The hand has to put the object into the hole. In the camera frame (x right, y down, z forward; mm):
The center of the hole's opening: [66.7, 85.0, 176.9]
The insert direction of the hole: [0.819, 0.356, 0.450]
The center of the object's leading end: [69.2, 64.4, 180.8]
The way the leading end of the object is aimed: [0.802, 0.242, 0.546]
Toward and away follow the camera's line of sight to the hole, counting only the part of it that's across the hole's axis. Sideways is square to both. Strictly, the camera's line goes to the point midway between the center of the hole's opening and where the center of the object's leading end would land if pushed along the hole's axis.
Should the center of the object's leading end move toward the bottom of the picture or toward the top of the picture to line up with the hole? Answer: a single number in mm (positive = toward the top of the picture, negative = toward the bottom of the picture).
-20.7

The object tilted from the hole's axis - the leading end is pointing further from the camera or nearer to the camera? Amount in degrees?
further, 4°

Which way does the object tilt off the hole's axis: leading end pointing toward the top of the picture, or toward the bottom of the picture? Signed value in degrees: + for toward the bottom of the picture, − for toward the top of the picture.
-7
